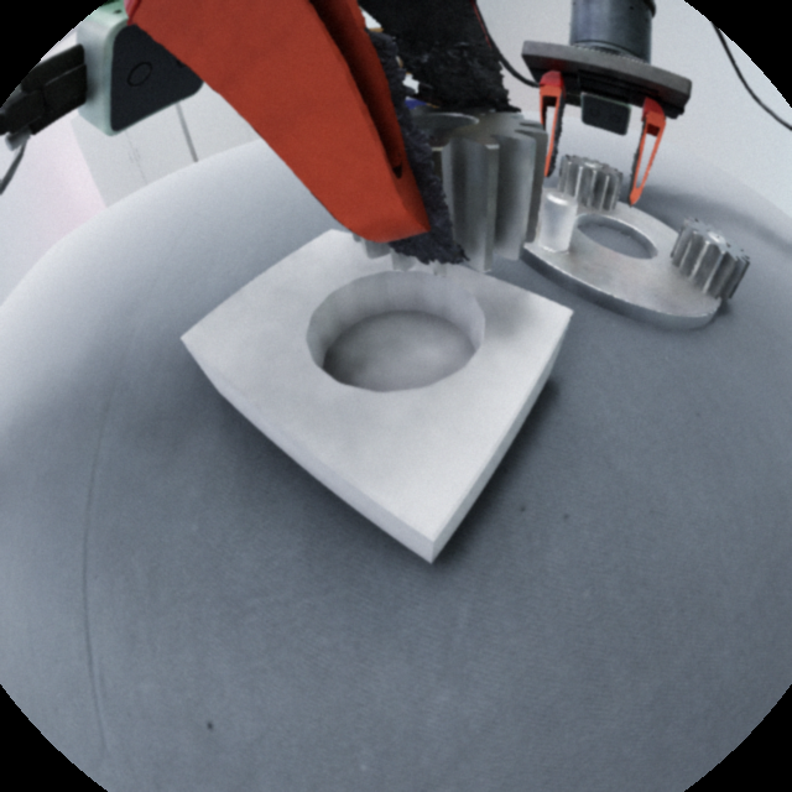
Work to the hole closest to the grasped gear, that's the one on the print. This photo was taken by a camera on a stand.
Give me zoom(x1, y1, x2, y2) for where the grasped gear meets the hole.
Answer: zoom(80, 0, 560, 480)
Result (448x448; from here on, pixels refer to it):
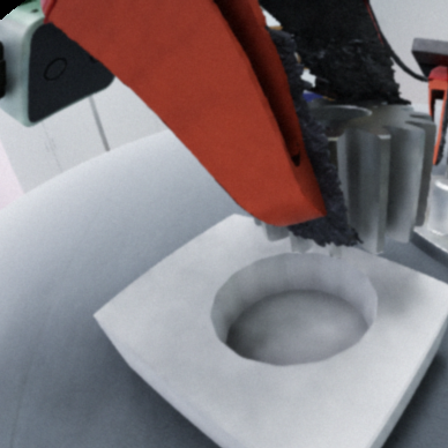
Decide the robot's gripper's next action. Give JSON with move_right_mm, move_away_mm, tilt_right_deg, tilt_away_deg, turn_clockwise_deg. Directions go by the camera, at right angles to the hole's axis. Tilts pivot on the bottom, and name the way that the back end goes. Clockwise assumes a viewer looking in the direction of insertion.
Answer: {"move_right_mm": -12.9, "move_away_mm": -12.5, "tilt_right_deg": 2, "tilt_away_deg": 4, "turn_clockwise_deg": 0}
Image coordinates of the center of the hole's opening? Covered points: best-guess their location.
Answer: (292, 297)
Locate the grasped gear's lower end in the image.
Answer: (339, 207)
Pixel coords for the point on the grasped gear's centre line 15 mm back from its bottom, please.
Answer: (336, 153)
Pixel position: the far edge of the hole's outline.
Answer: (294, 252)
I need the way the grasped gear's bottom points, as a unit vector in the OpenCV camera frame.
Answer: [0.12, 0.52, 0.85]
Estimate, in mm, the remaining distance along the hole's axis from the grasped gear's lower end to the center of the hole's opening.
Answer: 19 mm
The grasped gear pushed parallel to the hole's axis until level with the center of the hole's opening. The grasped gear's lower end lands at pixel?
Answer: (338, 267)
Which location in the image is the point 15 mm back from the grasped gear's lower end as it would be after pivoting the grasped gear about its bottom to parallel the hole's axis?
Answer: (338, 151)
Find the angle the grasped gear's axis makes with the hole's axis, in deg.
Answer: 5
